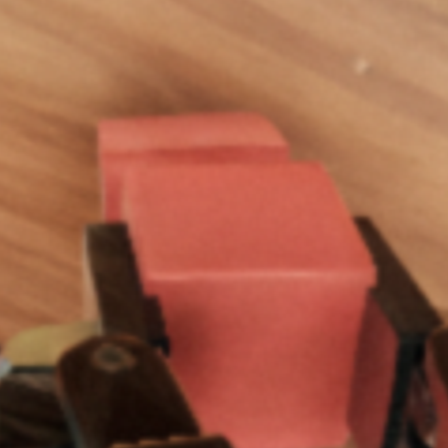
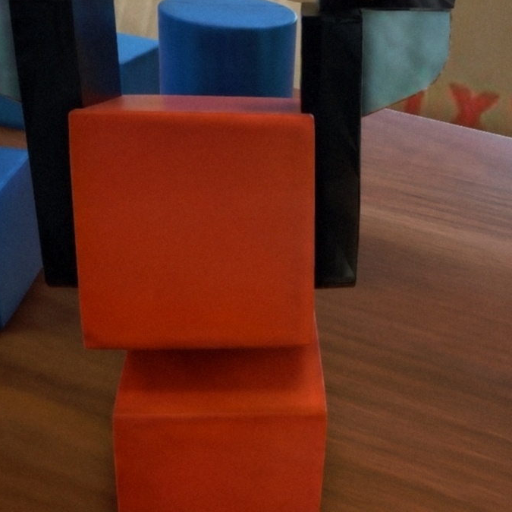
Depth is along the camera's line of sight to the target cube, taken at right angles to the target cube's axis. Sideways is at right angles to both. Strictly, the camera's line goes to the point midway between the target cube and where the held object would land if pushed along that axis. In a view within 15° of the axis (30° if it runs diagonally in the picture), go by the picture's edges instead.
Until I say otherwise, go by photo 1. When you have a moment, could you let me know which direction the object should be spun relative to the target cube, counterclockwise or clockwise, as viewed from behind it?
Counterclockwise
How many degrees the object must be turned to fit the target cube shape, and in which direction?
3.8° counterclockwise
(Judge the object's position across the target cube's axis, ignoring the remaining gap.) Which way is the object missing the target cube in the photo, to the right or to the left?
It's missing it to the right.
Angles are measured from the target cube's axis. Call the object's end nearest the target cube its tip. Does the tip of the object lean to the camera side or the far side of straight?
It leans to the camera side, by 15.4°.
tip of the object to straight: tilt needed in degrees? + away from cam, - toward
+15.4°
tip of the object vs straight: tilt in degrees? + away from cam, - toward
-15.4°
